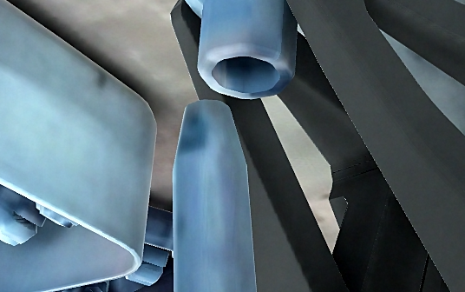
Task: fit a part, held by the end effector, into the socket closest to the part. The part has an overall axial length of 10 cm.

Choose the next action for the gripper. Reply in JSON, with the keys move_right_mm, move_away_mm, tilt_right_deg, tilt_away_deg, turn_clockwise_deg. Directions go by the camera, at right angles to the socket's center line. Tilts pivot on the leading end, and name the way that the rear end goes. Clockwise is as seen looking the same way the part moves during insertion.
{"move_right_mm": 5.4, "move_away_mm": 4.4, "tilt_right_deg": -7, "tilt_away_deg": 0, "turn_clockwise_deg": 0}
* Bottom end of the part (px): (206, 111)
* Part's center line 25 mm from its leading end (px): (215, 284)
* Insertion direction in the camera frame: [0.08, -0.76, 0.64]
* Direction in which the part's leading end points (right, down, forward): [-0.04, -0.77, 0.64]
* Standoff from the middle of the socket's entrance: 9.4 mm
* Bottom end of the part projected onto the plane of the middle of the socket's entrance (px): (211, 56)
